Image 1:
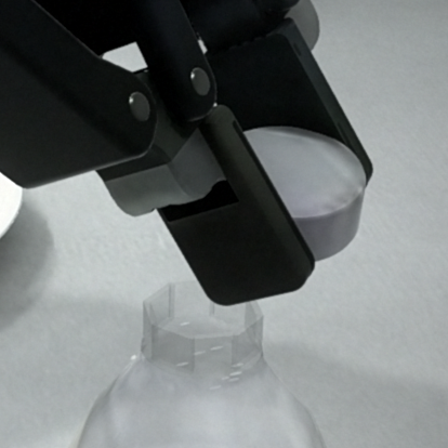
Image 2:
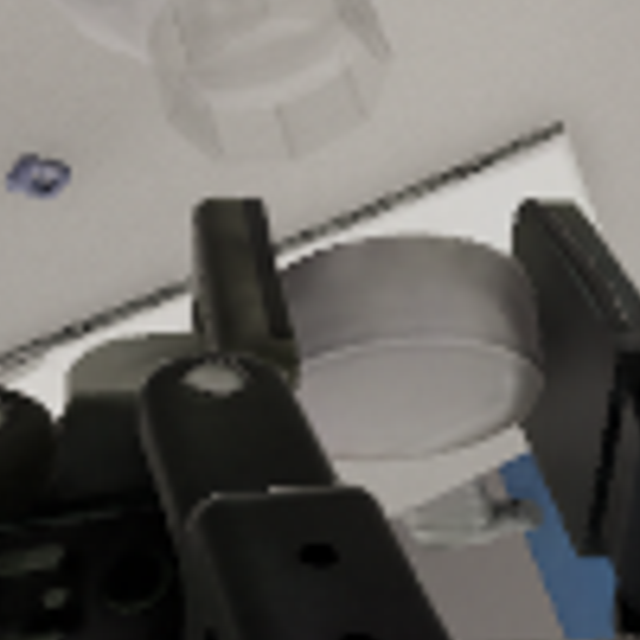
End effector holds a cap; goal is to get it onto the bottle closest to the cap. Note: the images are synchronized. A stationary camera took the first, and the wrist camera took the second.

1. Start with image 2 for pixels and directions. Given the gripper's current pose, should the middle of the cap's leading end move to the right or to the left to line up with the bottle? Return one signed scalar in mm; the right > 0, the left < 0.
-4
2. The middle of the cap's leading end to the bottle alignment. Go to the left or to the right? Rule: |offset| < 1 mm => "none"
Left
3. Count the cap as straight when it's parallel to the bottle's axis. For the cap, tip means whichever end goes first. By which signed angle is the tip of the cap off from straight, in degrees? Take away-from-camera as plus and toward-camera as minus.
-3.5°
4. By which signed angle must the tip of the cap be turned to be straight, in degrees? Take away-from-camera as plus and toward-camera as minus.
+3.5°
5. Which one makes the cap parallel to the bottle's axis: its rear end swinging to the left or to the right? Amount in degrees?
Right, 10.9°
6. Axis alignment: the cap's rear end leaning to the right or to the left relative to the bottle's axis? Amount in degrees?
Left, 10.9°
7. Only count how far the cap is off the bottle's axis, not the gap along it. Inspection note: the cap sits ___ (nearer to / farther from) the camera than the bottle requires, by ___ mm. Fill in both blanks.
Farther from, 15 mm
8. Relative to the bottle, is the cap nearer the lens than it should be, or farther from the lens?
Farther
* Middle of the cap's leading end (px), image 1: (282, 218)
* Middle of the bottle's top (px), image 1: (202, 307)
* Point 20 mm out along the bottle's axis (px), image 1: (205, 218)
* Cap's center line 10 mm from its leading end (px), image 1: (287, 177)
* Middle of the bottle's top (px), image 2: (281, 90)
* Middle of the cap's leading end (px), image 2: (390, 302)
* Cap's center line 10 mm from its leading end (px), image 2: (398, 390)
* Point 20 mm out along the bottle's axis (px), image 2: (328, 242)
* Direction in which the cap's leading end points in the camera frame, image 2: [0.00, -0.77, 0.64]
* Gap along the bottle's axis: 19 mm
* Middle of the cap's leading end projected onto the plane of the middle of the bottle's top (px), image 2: (343, 162)
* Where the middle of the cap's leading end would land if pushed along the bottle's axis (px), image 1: (278, 303)
